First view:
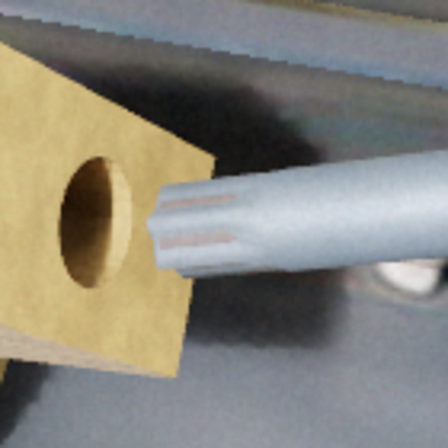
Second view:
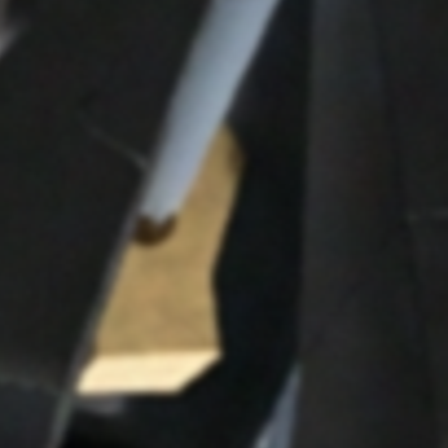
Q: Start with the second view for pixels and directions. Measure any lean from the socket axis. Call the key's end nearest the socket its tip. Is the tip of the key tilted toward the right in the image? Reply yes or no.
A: yes
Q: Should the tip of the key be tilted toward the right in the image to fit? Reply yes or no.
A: no
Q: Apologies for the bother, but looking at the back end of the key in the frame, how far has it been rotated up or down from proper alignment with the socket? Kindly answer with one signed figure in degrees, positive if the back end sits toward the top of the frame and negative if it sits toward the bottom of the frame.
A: -4°
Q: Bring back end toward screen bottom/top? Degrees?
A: Toward screen top, 4°
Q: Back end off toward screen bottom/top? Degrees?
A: Toward screen bottom, 4°
